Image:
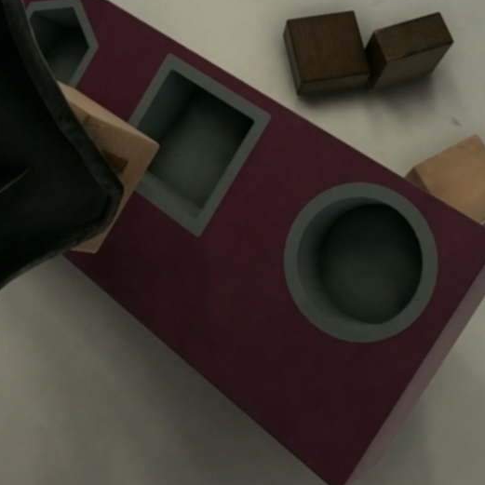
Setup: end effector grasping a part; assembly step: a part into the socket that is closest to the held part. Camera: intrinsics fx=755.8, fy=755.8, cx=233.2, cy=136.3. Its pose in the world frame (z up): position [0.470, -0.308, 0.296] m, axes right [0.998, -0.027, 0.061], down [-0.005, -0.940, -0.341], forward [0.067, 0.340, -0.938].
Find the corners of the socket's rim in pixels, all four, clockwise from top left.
(171, 68), (255, 120), (195, 220), (116, 161)
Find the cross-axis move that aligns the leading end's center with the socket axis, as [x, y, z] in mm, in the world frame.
[9.5, 10.1, 6.7]
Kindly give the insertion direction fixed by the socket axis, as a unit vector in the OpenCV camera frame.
[0.42, 0.18, 0.89]
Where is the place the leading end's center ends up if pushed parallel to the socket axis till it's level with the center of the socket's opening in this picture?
(149, 184)
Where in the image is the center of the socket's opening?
(183, 141)
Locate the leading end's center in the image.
(85, 169)
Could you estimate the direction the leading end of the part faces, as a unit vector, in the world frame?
[0.45, 0.09, -0.89]
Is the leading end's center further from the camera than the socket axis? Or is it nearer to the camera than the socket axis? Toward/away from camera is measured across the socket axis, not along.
further
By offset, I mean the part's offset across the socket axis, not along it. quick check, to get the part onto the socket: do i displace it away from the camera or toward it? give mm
toward the camera, 6.6 mm
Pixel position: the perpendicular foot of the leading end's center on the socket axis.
(124, 120)
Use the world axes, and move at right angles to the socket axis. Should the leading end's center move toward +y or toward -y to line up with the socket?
+y
